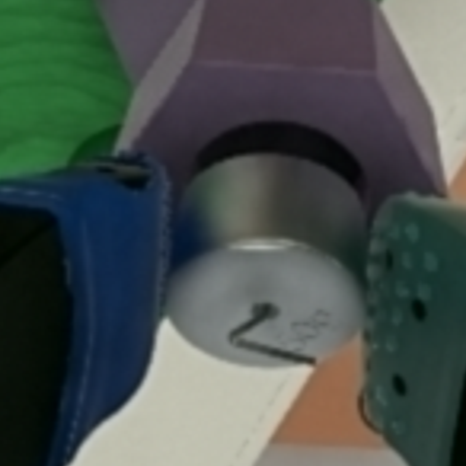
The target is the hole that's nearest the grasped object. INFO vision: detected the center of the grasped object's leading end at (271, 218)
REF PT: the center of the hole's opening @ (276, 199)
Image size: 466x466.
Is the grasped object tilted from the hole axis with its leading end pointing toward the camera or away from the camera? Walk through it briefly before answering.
If it were straight, the grasped object would be seen about 38° from end-on
It's seen about 48° from end-on
Its tail end leans 48 - 38 = 10° away from the camera, so its leading end points toward the camera
Answer: Toward
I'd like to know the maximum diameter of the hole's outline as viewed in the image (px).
187 px
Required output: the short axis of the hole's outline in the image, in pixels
151 px
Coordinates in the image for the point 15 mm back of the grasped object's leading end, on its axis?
(264, 313)
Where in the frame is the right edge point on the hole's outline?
(369, 206)
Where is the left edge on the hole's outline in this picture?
(182, 191)
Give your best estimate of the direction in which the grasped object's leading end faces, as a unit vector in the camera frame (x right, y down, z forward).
[0.03, -0.62, 0.78]
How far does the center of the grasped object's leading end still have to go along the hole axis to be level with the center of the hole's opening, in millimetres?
4.6 mm
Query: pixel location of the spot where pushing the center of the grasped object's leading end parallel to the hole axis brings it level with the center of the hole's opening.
(273, 197)
